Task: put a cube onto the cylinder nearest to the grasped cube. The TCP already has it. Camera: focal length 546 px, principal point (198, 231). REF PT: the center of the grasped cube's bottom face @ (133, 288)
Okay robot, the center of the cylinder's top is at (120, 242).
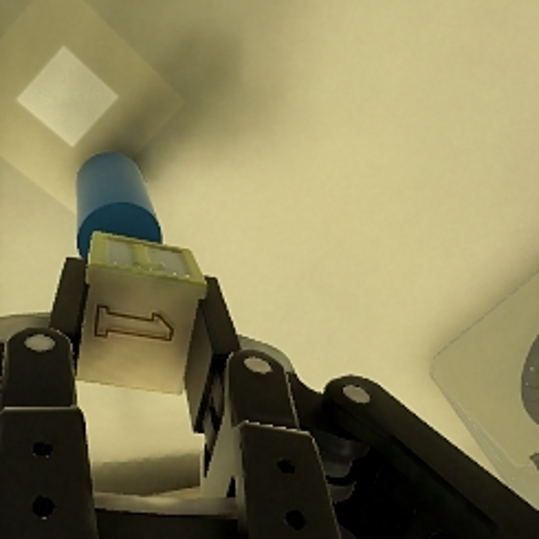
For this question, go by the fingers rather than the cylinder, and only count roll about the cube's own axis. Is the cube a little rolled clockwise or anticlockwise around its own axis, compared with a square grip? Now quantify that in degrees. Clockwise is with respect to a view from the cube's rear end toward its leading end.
1.9 degrees clockwise
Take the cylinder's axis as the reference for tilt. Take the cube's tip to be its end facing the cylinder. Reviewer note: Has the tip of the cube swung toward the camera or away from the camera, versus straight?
The tip has swung 11.1° away from the camera.
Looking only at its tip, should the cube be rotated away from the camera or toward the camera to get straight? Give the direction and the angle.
Toward the camera, 11.1°
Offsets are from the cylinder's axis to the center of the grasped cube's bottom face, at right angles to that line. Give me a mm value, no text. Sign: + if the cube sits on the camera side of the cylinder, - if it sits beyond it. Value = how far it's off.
-2.2
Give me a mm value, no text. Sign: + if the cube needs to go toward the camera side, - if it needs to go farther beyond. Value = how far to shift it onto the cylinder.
2.2
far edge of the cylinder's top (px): (127, 279)
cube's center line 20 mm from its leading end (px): (136, 314)
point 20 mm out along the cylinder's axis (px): (125, 270)
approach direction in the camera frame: [-0.20, -0.41, 0.89]
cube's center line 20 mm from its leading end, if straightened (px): (141, 327)
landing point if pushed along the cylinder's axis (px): (125, 247)
